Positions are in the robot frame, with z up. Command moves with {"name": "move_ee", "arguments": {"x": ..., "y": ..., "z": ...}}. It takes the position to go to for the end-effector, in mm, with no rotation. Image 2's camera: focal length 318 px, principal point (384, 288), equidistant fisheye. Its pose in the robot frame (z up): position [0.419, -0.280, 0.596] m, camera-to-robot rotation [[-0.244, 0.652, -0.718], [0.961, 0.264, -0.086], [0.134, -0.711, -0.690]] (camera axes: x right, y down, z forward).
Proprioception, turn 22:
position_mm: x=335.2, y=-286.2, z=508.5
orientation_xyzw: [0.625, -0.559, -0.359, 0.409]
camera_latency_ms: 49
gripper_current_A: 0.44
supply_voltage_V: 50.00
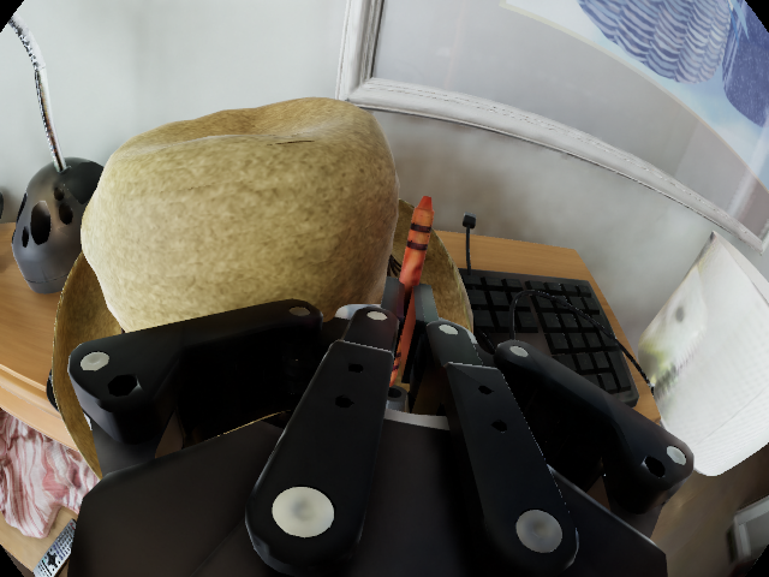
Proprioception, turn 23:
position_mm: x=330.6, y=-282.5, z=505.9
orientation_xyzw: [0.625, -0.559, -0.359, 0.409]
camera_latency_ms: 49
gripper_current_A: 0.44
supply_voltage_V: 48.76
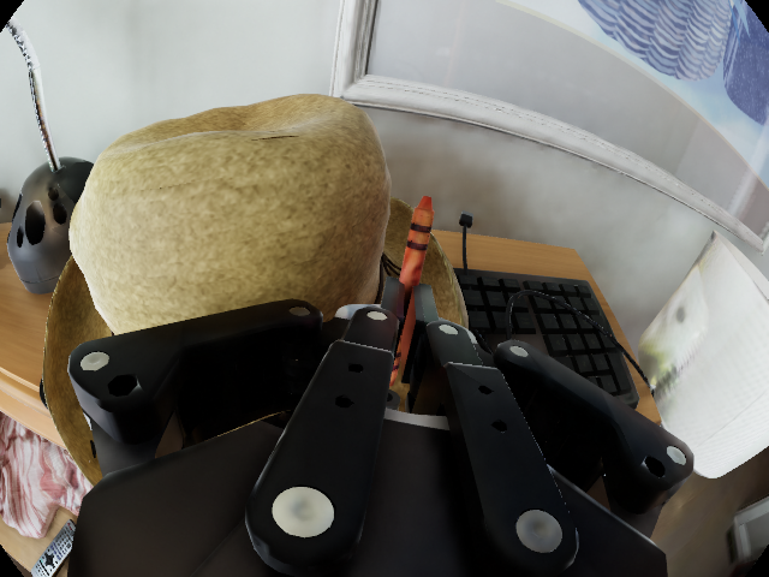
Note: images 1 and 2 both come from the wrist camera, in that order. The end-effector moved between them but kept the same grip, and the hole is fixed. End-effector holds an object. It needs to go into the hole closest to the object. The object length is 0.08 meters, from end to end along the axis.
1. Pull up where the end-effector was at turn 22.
x=335.2, y=-286.2, z=508.5
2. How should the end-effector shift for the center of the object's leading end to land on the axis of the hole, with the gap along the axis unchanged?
{"name": "move_ee", "arguments": {"x": 329.2, "y": -282.4, "z": 505.1}}
